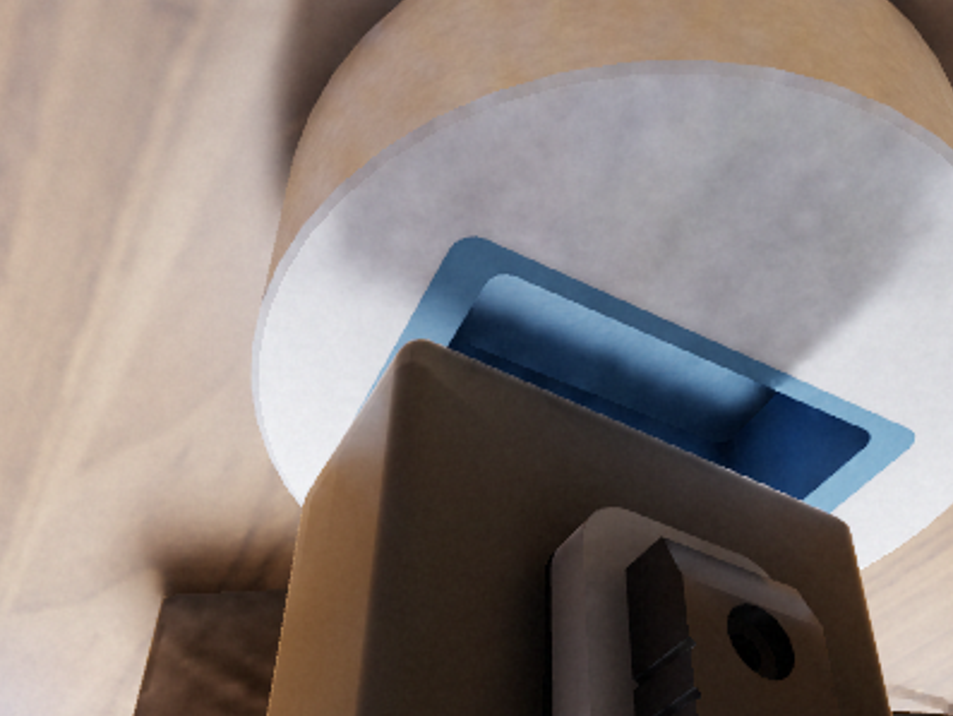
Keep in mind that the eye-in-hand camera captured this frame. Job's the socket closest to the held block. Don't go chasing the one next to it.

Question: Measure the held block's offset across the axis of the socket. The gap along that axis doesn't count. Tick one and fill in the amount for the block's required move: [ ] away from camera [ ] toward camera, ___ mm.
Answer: Away from camera, 11.8 mm
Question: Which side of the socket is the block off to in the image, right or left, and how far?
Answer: Left, 7.3 mm
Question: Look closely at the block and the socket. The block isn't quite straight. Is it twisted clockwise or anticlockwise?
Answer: clockwise
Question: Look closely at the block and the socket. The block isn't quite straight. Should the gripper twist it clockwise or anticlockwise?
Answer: anticlockwise
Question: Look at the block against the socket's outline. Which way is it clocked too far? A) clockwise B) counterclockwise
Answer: A
